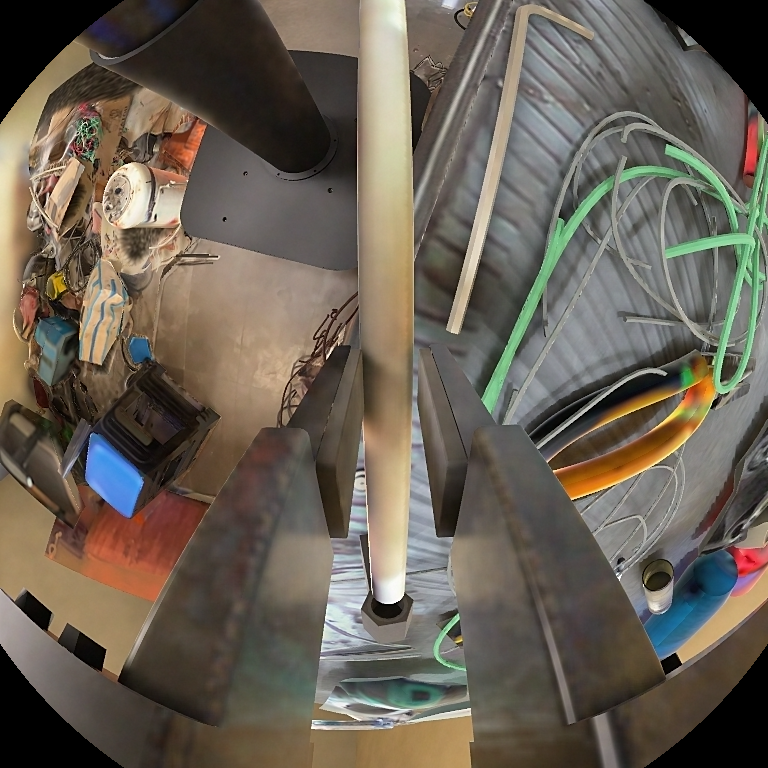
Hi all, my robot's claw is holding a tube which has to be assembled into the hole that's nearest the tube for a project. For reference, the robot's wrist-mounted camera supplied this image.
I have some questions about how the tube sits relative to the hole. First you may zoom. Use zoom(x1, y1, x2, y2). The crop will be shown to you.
zoom(310, 510, 470, 670)
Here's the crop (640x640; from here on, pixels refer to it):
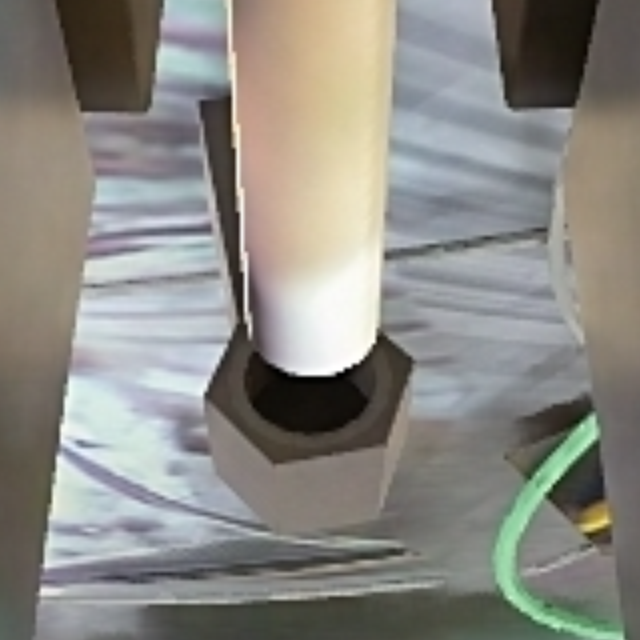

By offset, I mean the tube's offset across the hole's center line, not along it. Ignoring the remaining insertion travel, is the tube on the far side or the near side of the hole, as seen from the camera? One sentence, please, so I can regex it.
It is on the far side.

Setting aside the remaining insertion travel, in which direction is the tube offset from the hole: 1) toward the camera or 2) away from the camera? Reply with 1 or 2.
2

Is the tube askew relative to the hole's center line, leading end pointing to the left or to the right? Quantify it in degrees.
0°

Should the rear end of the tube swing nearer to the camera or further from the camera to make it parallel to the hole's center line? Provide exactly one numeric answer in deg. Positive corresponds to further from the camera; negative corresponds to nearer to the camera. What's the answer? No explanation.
-4

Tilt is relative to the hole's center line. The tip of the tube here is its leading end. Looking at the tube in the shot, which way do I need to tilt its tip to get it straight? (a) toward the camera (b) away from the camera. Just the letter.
b
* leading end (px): [313, 327]
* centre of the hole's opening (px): [310, 378]
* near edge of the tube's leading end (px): [313, 379]
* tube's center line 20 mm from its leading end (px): [312, 225]
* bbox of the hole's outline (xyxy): [244, 326, 375, 433]
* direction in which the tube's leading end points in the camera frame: [0.01, 0.95, 0.32]
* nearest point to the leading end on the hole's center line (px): [309, 338]
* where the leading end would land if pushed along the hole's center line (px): [313, 368]
